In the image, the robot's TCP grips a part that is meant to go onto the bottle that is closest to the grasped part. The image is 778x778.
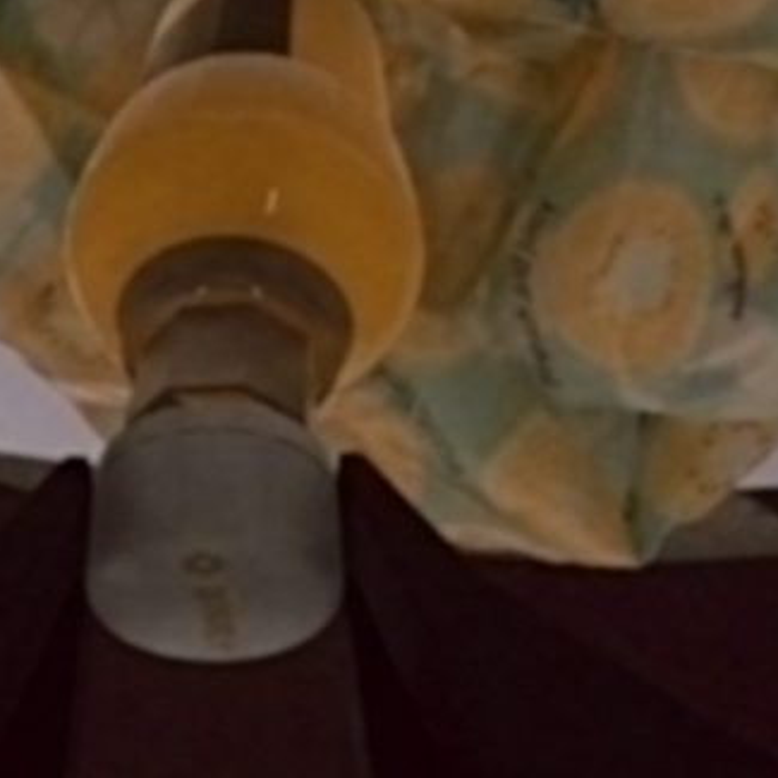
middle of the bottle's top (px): [219, 449]
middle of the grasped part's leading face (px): [215, 481]
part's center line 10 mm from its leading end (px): [215, 544]
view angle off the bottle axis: 49°
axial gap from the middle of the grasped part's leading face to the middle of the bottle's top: 4.4 mm
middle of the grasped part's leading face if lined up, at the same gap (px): [216, 473]
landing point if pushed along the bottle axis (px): [218, 457]

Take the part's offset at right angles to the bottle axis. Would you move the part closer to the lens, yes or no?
Yes

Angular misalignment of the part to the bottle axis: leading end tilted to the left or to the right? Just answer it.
left

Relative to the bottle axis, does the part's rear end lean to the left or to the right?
right
